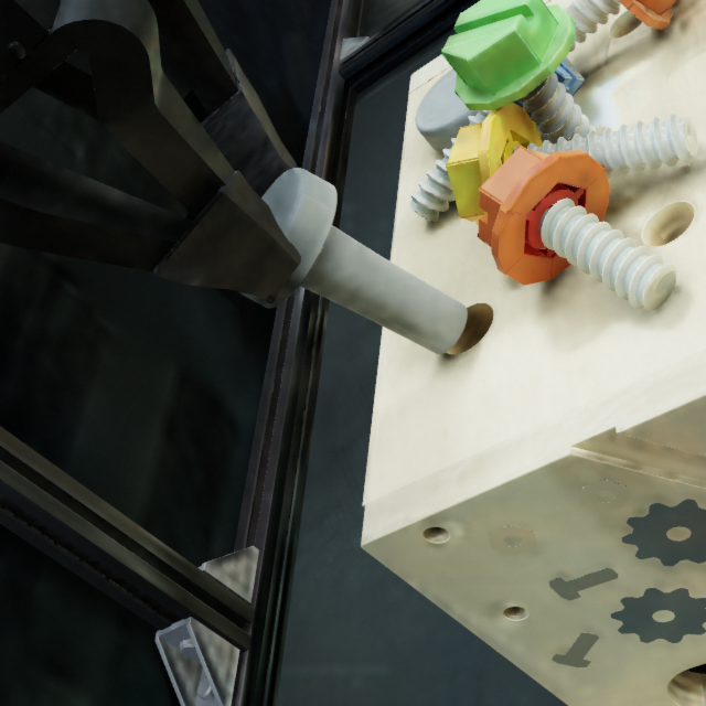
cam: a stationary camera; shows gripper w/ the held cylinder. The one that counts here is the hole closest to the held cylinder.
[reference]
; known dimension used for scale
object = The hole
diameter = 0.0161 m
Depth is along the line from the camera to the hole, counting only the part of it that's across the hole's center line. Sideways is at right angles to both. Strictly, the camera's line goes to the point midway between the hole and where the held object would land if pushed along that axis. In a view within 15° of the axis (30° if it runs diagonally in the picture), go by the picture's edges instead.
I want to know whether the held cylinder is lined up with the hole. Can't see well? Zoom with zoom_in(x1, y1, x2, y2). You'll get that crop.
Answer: zoom_in(250, 180, 510, 440)
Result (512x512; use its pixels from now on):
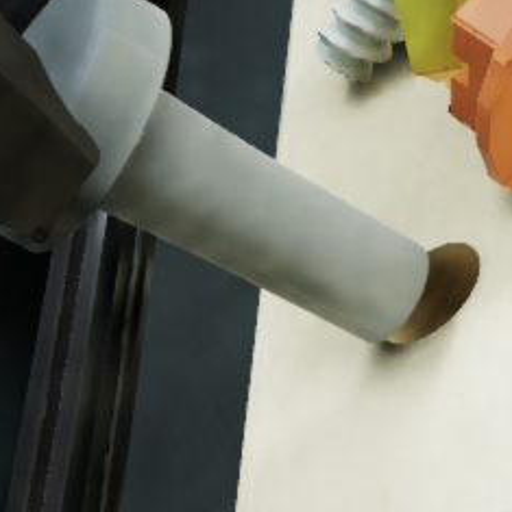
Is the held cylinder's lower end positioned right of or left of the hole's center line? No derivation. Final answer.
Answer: Left
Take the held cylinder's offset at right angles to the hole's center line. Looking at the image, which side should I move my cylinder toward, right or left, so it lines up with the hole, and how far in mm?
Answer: Right, 3.1 mm
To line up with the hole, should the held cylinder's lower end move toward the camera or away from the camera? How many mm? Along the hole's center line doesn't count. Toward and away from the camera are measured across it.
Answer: Away, 2.1 mm
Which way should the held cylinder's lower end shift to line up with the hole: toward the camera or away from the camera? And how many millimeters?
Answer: Away, 2.1 mm
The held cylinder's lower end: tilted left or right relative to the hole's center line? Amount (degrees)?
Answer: Right, 15 deg
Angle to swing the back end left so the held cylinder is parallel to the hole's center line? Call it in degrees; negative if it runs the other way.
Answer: -15
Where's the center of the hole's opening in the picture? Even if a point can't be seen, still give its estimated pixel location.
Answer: (428, 292)
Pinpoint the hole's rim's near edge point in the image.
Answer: (453, 316)
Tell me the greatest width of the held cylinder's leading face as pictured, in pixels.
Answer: 111 px
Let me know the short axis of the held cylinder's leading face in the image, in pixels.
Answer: 49 px
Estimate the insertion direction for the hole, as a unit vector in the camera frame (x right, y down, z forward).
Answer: [0.64, 0.59, 0.49]
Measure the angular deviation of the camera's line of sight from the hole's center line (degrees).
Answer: 58 deg
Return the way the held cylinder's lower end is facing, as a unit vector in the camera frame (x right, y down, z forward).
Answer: [0.82, 0.43, 0.38]
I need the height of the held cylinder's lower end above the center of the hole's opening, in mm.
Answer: 4.5 mm
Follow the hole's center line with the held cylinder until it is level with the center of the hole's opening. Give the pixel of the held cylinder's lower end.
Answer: (417, 315)
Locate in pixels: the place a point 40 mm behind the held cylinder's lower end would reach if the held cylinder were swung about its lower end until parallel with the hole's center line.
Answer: (191, 91)
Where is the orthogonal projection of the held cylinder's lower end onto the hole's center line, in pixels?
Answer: (407, 271)
